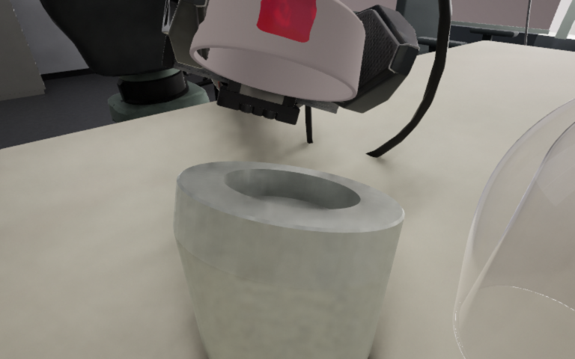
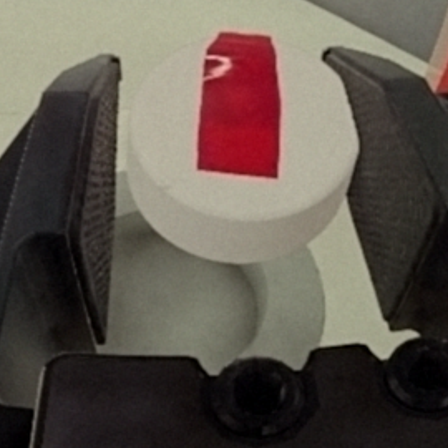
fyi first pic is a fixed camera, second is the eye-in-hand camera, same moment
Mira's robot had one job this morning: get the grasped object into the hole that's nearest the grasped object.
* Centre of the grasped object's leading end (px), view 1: (274, 79)
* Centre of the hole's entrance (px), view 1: (291, 185)
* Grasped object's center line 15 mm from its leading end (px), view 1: (288, 17)
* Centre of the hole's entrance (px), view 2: (168, 287)
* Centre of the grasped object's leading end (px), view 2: (239, 161)
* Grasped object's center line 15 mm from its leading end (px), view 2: (246, 111)
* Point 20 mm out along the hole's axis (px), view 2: (176, 236)
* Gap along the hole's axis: 28.8 mm
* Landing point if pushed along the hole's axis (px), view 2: (217, 244)
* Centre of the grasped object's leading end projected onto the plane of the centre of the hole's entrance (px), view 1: (258, 192)
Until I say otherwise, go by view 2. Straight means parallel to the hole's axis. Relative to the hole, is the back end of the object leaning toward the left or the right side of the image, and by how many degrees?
Toward the left side, 4 degrees
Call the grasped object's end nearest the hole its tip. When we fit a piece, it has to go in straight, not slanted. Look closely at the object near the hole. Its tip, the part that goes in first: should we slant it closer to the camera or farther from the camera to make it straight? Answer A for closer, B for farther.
A
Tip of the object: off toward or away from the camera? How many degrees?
Away, 8°
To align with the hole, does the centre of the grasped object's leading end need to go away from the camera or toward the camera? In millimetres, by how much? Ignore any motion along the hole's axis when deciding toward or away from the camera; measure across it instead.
Toward, 13.0 mm
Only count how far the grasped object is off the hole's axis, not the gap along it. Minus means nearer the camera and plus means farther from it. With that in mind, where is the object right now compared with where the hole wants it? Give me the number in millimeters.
+13.0 mm
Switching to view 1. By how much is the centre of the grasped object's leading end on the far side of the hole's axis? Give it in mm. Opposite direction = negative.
-12.4
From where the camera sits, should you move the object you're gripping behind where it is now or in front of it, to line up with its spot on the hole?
Behind
